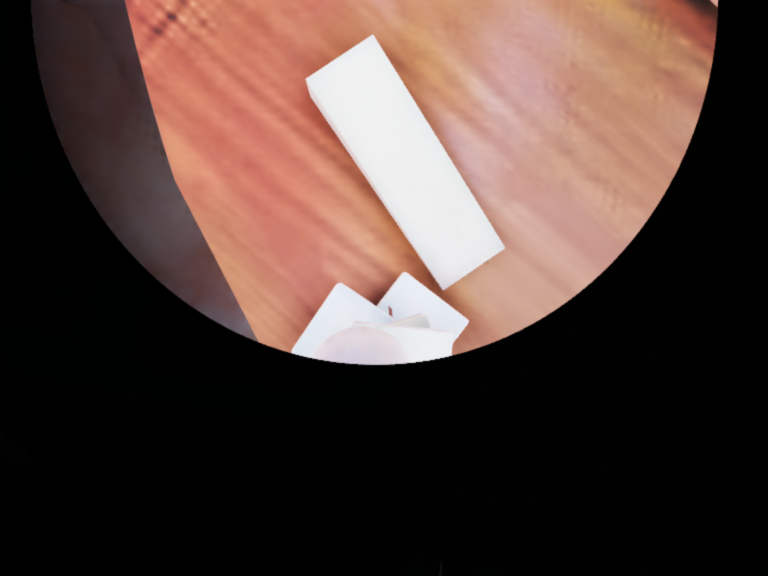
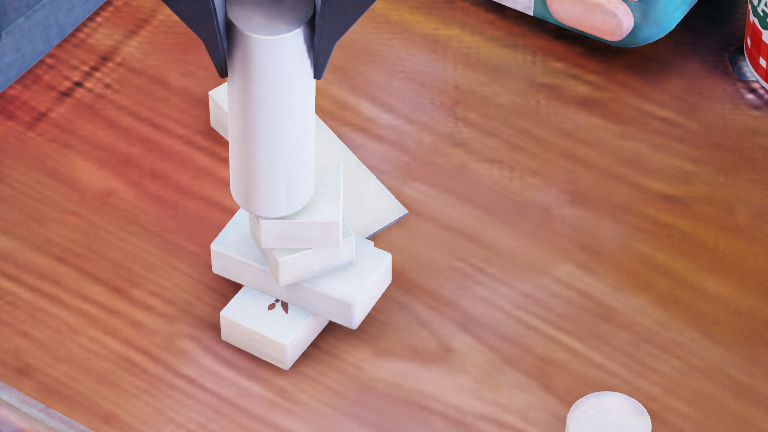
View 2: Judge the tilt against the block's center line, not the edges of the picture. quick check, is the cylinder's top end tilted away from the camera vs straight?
no
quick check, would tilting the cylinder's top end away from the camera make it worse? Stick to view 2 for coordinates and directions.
no
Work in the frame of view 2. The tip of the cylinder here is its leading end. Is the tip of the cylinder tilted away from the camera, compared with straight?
Yes
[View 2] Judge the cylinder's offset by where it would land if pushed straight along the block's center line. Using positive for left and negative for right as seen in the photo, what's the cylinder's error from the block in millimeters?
+10.2 mm
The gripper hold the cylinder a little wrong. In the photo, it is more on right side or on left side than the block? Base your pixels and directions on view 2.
Left side
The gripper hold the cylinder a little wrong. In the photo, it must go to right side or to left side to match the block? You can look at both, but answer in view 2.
Right side
